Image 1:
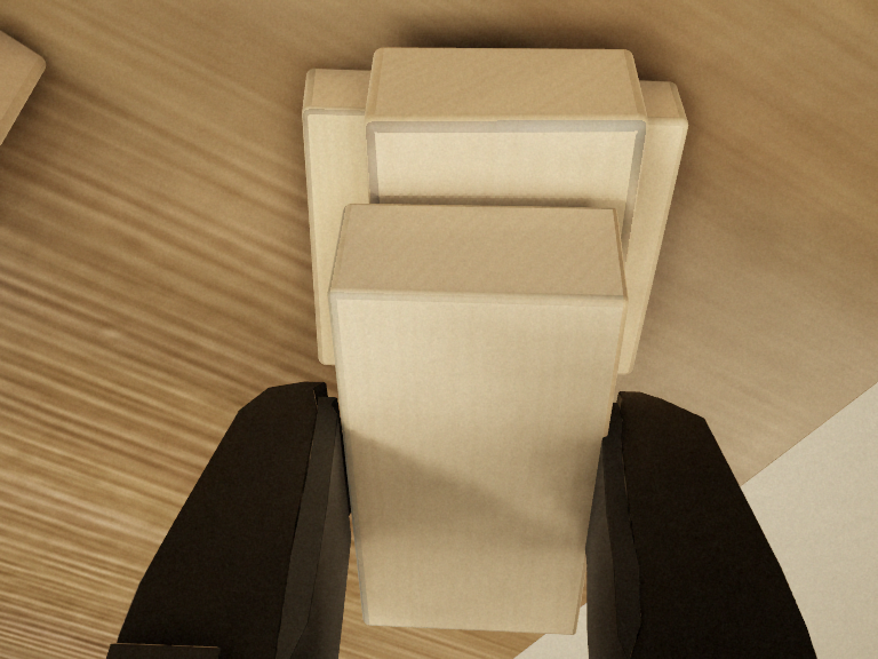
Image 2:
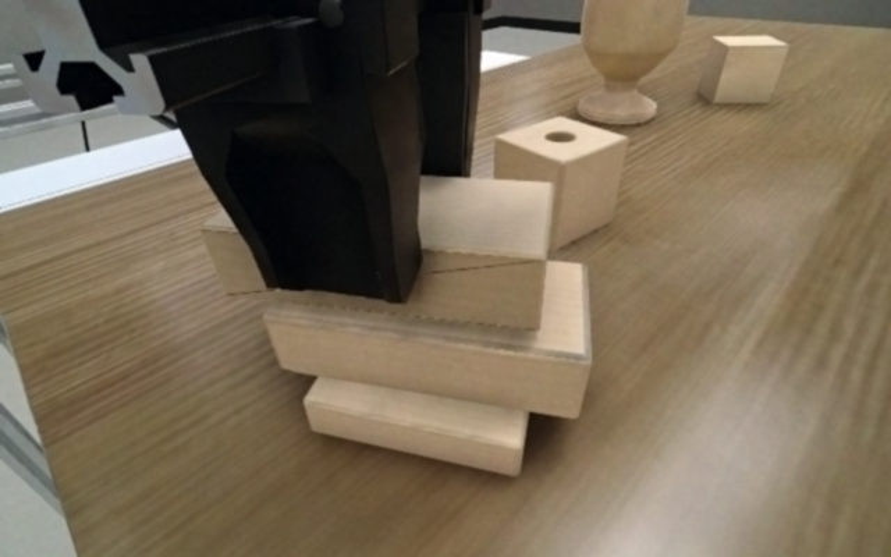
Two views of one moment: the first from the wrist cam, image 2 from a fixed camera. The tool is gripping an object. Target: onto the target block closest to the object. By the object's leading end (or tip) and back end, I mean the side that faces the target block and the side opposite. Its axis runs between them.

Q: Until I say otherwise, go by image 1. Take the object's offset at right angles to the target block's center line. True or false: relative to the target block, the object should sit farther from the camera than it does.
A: False
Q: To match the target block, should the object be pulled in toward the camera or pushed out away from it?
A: Pulled in
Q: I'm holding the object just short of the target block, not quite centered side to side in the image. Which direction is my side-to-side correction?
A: Rightward.
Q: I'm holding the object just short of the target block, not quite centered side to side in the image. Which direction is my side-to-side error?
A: Leftward.
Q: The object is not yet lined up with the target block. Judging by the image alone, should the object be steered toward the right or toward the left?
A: Toward the right
